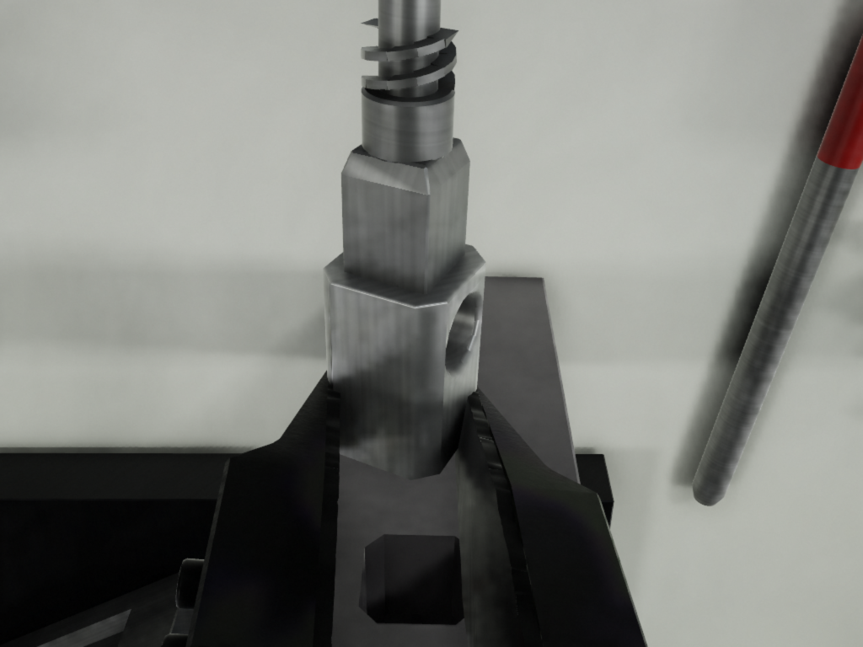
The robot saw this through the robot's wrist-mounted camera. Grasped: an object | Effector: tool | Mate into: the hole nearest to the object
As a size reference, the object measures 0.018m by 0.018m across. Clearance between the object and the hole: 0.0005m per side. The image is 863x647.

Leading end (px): x=402, y=432
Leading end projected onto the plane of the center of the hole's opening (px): x=402, y=577

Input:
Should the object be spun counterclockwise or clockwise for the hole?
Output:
Counterclockwise

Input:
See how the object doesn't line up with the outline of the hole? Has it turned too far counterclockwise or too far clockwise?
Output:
clockwise
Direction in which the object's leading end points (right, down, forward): [-0.03, 0.84, 0.55]

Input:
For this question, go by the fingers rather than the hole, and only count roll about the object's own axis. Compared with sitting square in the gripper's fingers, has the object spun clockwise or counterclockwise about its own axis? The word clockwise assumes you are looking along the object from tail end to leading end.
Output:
Clockwise
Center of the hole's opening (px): x=417, y=577

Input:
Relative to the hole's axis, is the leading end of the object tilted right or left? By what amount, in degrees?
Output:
1 degree left

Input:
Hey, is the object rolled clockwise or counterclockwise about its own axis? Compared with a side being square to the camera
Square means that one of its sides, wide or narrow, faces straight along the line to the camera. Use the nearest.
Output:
Clockwise
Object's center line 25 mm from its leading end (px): x=405, y=288
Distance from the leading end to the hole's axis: 2.5 mm
